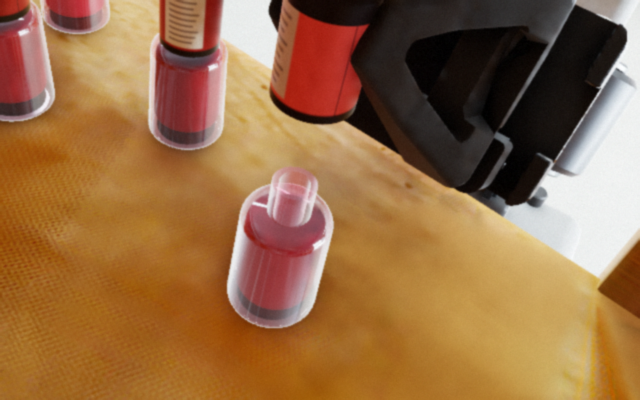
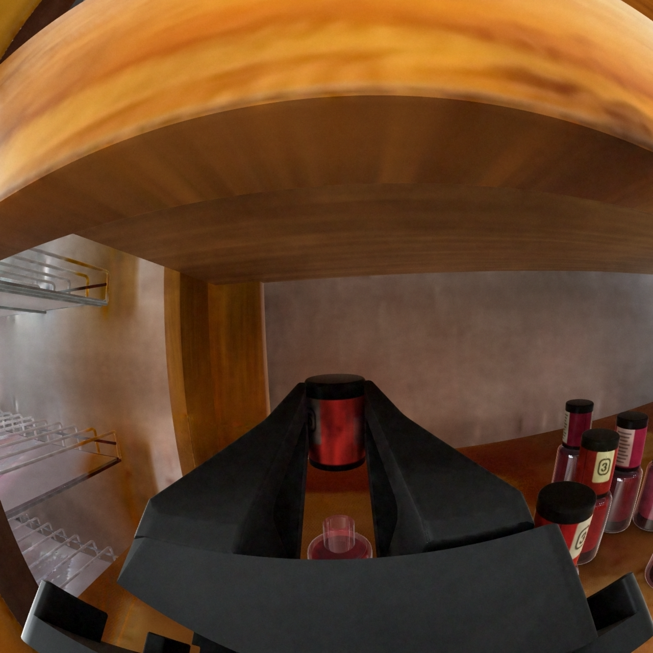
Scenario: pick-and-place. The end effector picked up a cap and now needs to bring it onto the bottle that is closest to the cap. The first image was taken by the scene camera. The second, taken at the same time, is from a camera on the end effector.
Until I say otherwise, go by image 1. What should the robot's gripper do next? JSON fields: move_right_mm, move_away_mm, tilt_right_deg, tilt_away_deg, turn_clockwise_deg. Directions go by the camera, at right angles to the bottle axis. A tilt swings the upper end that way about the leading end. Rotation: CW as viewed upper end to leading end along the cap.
{"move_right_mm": 0.3, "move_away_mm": -0.5, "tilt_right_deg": 0, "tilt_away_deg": -2, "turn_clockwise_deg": 0}
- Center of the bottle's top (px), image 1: [295, 182]
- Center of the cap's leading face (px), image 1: [312, 96]
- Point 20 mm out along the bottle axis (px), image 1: [307, 128]
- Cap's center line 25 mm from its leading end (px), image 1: [333, 4]
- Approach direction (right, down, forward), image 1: [-0.18, 0.67, 0.72]
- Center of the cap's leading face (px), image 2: [337, 459]
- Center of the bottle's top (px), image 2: [338, 522]
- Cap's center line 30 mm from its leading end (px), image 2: [335, 383]
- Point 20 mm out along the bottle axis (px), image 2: [336, 481]
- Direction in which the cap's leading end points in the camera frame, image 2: [0.03, 1.00, 0.01]
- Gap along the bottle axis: 0.0301 m
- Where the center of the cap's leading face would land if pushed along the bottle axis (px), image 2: [339, 523]
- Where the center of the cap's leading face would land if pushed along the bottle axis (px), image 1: [294, 181]
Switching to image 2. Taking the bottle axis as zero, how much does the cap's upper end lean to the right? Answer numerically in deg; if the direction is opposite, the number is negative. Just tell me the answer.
1
